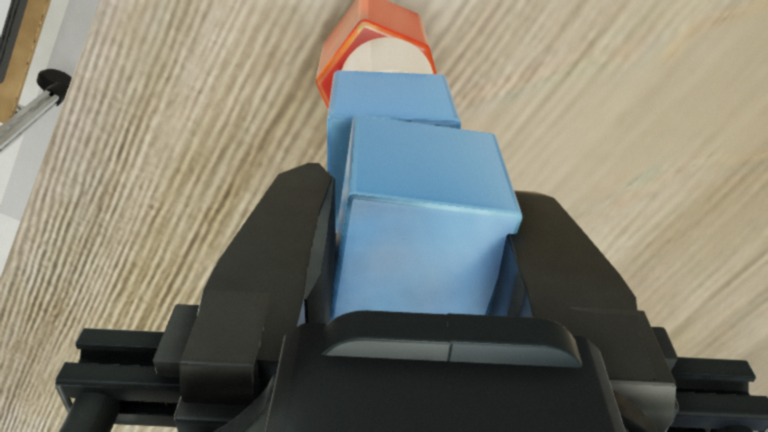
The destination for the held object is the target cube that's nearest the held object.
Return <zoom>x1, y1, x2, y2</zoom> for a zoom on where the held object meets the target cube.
<zoom>250, 70, 550, 370</zoom>
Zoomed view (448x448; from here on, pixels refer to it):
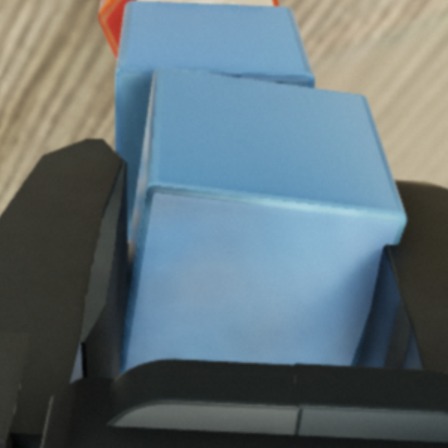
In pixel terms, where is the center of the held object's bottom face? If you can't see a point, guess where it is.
x=243, y=171
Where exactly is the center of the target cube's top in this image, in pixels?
x=210, y=163
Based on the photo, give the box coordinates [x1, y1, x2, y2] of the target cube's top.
[113, 67, 318, 248]
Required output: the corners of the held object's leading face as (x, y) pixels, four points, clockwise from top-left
x=154, y=62, x=371, y=93, x=319, y=263, x=128, y=240
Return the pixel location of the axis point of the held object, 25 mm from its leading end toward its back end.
x=253, y=282
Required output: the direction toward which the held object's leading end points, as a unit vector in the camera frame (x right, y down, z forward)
[-0.01, -0.59, 0.81]
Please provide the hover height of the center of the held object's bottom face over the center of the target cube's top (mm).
3.7 mm
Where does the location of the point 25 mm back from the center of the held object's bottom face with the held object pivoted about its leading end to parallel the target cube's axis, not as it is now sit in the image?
x=256, y=271
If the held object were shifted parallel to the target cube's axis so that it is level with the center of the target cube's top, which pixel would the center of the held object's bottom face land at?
x=241, y=158
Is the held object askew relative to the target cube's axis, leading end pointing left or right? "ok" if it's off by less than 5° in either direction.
ok
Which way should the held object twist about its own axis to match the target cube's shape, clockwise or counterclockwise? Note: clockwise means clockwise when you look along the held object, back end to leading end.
Counterclockwise
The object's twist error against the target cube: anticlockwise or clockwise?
The twist error is clockwise.
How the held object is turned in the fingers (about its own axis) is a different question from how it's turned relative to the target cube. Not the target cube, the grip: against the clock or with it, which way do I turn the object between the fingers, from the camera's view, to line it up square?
against
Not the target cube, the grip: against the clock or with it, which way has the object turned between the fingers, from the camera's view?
with
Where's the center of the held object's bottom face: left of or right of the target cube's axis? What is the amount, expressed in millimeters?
Right, 4.7 mm
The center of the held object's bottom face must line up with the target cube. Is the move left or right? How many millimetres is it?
Left, 4.7 mm
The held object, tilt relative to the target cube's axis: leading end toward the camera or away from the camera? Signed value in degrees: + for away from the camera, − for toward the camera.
-4
